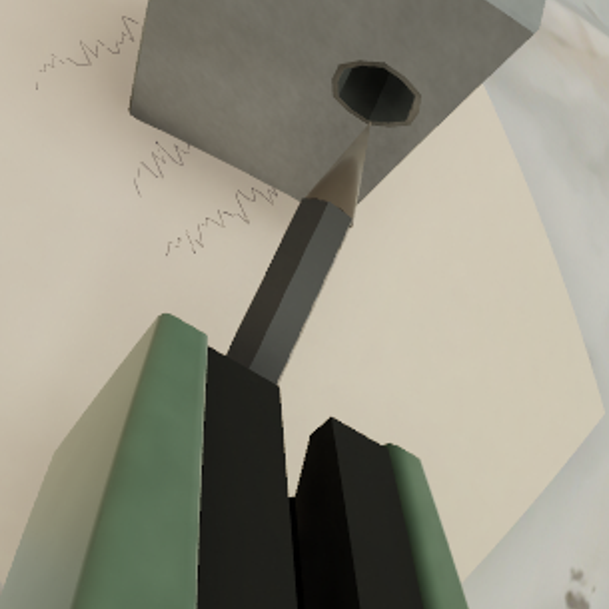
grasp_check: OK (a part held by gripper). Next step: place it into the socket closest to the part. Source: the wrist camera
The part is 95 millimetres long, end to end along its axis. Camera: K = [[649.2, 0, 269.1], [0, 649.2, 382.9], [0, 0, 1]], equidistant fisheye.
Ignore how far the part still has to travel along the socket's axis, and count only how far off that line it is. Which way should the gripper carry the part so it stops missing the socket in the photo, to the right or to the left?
It should carry it to the left.
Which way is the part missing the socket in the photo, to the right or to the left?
It's missing it to the right.
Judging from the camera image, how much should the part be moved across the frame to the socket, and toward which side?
0.8 mm toward the left
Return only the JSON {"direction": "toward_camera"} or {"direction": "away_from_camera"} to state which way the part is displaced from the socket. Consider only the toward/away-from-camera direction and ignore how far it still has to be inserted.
{"direction": "away_from_camera"}
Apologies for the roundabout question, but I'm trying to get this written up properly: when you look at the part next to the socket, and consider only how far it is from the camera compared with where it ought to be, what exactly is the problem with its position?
It's too far from the camera
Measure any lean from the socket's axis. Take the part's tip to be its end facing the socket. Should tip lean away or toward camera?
away
